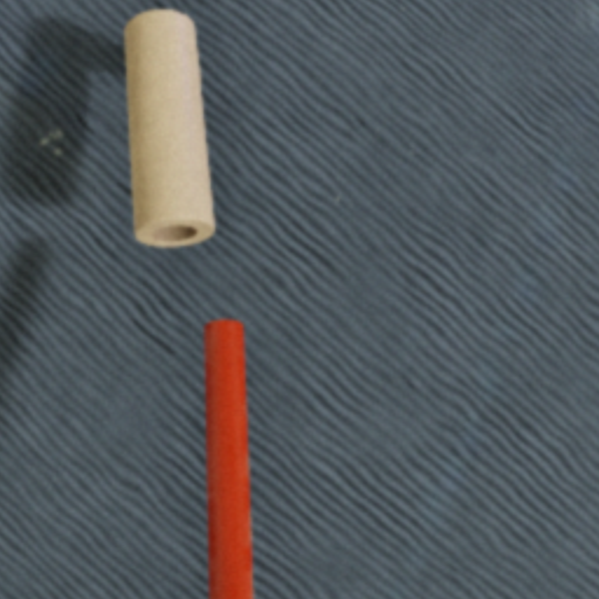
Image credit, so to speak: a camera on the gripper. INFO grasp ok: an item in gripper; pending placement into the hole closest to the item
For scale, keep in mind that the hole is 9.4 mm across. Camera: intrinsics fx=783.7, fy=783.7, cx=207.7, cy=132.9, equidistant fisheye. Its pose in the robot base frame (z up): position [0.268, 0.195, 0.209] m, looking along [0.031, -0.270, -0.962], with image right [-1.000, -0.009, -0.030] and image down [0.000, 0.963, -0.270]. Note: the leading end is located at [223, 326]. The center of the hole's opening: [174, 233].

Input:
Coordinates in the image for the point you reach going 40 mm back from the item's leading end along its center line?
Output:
[229, 539]

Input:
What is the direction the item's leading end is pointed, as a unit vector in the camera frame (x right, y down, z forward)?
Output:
[-0.02, -0.82, 0.57]

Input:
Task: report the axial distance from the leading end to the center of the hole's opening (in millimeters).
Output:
22 mm

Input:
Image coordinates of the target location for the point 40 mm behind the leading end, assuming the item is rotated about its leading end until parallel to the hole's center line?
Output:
[245, 539]

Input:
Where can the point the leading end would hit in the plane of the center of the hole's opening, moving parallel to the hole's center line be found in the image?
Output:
[212, 218]

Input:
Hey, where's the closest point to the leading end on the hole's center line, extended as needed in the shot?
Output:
[183, 337]

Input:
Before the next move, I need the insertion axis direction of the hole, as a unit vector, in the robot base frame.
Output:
[0.11, -0.97, -0.20]

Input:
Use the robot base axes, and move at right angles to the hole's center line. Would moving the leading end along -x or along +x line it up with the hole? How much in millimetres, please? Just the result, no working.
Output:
+x, 8 mm

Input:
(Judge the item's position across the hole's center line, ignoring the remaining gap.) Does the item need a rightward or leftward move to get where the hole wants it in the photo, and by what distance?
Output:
Leftward, 8 mm

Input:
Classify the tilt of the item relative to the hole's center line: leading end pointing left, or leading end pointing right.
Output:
Right

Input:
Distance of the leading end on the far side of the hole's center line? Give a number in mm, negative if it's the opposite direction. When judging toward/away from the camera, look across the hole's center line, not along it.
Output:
-7

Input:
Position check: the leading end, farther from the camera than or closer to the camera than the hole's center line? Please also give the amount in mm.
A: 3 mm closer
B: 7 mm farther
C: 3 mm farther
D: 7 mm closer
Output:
D

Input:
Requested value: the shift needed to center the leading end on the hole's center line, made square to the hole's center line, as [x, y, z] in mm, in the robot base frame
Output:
[7.9, 2.1, -6.2]

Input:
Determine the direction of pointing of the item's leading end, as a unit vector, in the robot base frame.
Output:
[0.04, -0.94, -0.33]

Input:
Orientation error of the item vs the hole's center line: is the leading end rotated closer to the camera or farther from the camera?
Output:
Farther
